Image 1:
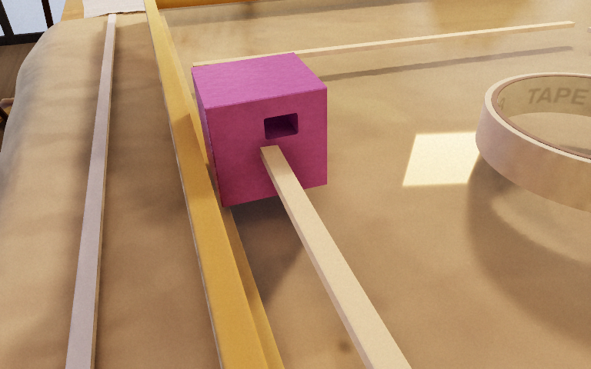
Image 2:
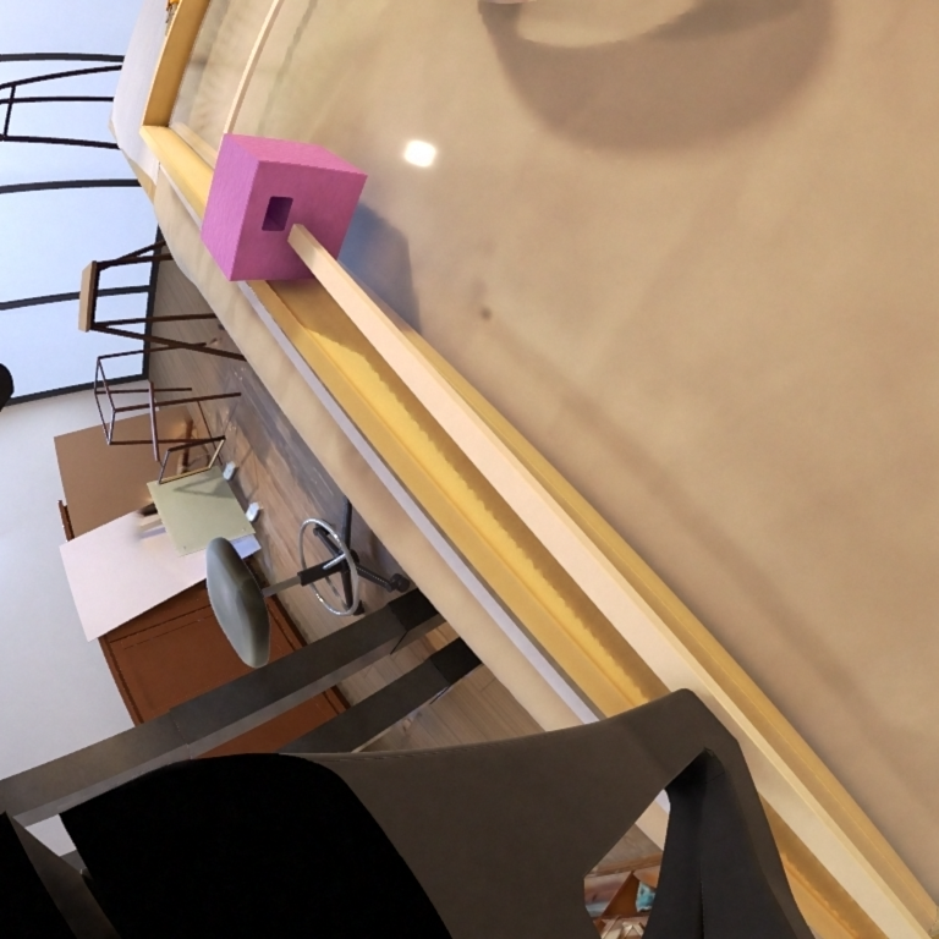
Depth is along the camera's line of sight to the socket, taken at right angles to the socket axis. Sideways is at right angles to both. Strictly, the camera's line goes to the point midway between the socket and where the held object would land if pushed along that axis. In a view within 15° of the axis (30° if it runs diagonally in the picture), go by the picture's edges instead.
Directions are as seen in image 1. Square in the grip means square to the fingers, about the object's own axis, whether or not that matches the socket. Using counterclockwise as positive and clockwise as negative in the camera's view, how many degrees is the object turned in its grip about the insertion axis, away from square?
+10.0°

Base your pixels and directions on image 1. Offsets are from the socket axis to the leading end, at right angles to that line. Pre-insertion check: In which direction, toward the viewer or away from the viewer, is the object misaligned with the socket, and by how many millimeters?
Away from the viewer, 4 mm

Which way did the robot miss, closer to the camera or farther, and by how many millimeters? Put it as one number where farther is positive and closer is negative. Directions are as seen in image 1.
+4 mm

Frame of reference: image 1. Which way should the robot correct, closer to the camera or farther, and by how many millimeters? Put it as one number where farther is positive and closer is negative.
-4 mm

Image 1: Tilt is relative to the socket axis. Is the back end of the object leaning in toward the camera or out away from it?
toward

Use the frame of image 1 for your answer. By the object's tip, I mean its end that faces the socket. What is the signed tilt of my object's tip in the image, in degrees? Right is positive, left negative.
-2.0°

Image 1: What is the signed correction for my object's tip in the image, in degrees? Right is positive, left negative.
2.0°

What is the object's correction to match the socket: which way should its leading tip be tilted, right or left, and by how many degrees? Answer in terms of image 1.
Right, 2.0 degrees

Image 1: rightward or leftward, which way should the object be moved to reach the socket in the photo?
rightward

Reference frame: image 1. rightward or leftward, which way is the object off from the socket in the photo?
leftward
